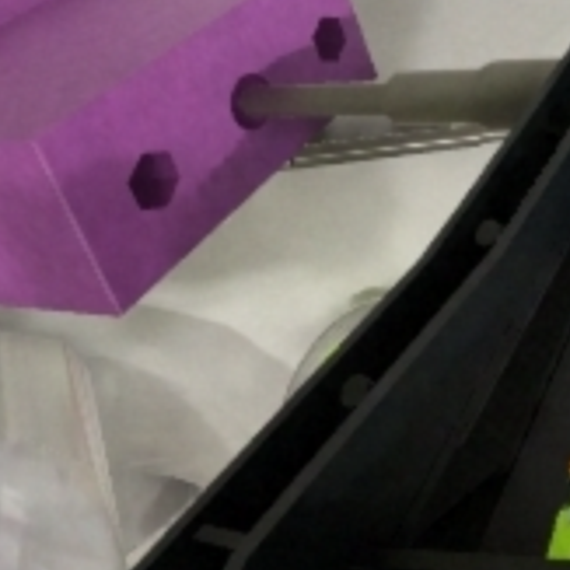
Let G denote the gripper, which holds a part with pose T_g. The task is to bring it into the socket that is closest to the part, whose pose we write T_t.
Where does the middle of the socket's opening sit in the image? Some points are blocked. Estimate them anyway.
(252, 101)
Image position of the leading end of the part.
(236, 101)
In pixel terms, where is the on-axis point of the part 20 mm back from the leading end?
(345, 99)
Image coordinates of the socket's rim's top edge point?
(252, 72)
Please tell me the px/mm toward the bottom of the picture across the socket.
6.7
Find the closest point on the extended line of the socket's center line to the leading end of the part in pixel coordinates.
(261, 101)
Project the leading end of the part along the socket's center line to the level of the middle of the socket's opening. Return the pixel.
(227, 102)
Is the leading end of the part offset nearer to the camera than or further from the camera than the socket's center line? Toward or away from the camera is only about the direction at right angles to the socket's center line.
nearer
